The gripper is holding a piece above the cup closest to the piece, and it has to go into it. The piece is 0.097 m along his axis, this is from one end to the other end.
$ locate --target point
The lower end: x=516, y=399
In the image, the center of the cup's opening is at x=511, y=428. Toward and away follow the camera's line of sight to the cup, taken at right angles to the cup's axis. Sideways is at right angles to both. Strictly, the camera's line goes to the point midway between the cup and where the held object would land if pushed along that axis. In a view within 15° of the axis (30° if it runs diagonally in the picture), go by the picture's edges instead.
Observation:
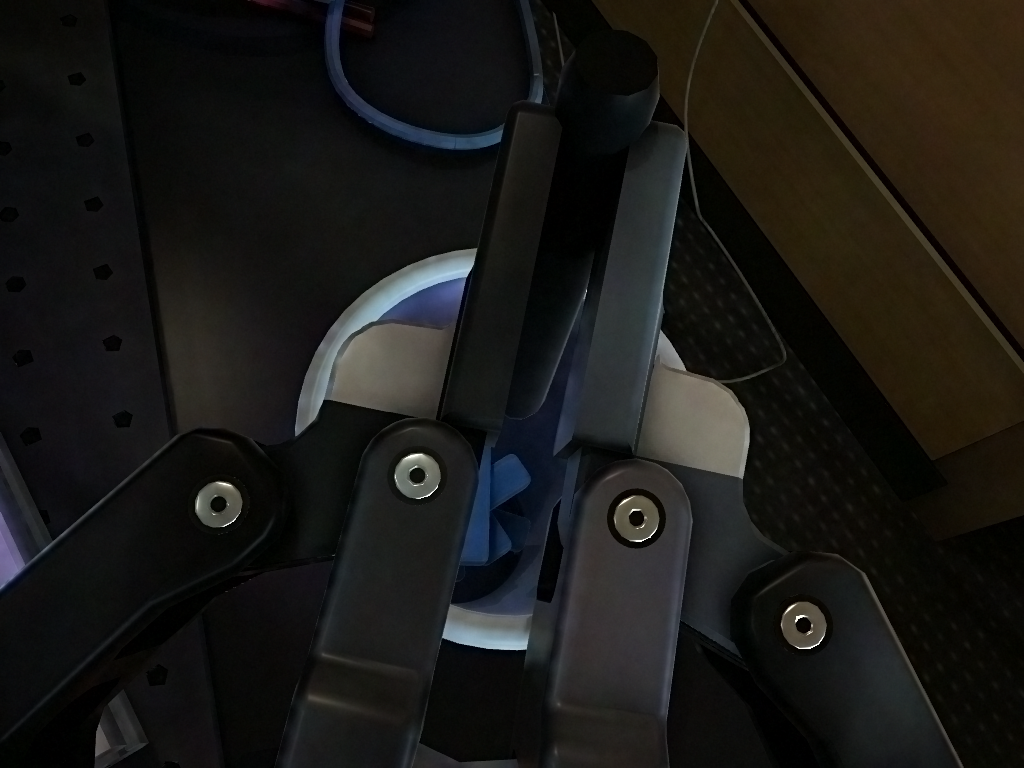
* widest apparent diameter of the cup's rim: 375 px
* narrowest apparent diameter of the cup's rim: 350 px
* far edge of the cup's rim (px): x=592, y=287
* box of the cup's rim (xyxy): [320, 262, 688, 621]
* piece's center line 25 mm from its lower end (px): x=531, y=349
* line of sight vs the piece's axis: 22°
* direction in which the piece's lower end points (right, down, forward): [-0.10, 0.38, 0.92]
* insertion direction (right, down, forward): [-0.18, 0.35, 0.92]
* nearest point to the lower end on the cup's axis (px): x=518, y=417
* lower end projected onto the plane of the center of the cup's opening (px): x=510, y=410
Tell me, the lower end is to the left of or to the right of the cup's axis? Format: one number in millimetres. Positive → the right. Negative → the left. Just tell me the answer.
-2.1
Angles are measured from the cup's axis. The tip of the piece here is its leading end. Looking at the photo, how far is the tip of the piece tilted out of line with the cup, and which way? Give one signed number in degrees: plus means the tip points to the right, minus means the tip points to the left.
5°
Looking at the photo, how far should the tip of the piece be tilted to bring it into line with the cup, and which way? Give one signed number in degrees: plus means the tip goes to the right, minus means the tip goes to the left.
-5°
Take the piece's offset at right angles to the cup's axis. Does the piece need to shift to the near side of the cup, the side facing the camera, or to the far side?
near
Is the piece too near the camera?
No
